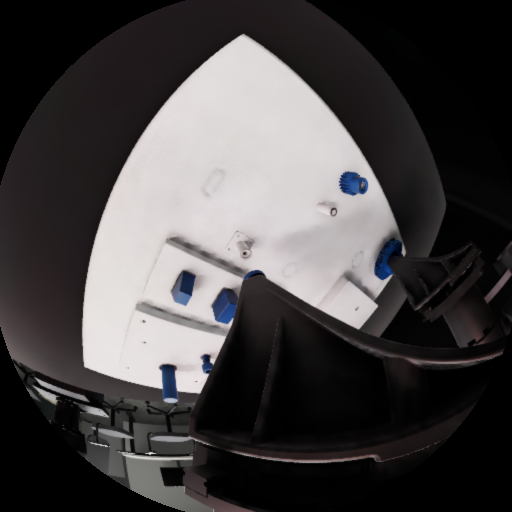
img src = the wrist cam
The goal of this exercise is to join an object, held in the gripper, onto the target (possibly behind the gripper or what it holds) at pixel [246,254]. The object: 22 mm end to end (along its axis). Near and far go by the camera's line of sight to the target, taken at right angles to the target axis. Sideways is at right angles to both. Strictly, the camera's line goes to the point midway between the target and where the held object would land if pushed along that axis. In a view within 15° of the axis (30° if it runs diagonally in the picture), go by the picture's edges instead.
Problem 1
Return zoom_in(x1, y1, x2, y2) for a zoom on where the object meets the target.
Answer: zoom_in(200, 240, 300, 340)
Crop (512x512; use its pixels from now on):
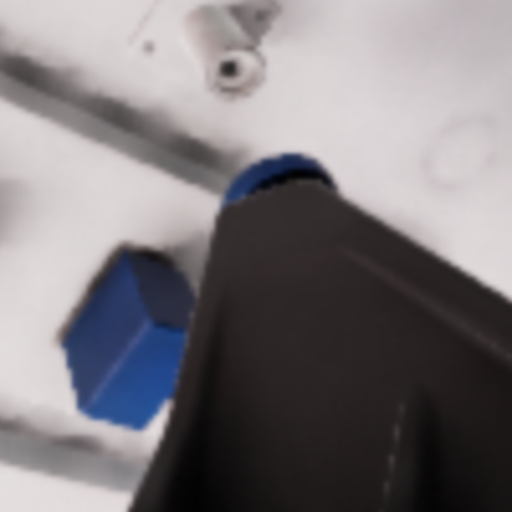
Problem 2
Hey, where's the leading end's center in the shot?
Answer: (275, 201)
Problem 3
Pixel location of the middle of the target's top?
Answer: (237, 74)
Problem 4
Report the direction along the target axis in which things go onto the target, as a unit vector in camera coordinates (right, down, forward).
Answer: [-0.35, -0.44, 0.83]
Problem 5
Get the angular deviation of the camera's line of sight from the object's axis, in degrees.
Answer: 43
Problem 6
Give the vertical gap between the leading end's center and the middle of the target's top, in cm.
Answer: 2.09
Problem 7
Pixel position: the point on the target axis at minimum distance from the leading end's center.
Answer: (292, 153)
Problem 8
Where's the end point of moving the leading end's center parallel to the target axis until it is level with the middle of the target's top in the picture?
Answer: (223, 117)
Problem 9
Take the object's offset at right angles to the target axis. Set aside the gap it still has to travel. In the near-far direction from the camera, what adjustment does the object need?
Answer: Move it nearer the camera.
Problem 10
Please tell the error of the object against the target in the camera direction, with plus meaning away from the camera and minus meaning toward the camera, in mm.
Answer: +4.5 mm
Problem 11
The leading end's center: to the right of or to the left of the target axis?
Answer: Left
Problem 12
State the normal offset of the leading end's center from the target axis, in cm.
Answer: 0.65
